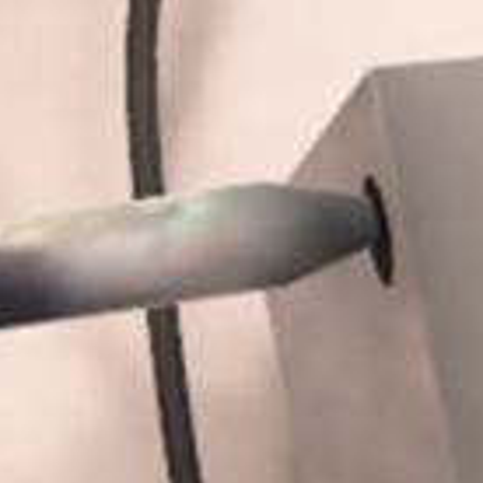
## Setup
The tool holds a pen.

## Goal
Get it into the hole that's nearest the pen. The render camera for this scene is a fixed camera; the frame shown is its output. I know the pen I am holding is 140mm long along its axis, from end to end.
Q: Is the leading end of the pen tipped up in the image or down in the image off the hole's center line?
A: up
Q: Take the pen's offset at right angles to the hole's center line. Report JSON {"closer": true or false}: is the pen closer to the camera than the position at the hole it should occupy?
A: {"closer": true}
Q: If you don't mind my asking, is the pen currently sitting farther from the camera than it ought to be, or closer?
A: closer
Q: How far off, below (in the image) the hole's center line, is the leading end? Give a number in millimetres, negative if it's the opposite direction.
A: -1.2
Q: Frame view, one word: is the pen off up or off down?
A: up
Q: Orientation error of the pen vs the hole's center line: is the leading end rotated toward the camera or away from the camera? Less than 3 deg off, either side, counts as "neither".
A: toward
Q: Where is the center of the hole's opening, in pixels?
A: [378, 231]
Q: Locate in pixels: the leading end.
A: [374, 219]
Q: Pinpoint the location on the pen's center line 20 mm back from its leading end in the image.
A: [176, 249]
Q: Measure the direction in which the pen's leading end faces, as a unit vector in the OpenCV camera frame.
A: [0.97, -0.15, 0.18]
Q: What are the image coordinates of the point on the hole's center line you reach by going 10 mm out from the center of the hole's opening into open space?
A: [284, 241]
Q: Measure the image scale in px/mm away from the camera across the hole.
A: 3.2
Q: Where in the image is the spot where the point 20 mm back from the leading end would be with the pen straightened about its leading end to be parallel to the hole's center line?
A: [181, 240]
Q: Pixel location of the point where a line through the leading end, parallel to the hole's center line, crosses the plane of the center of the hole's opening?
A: [397, 216]
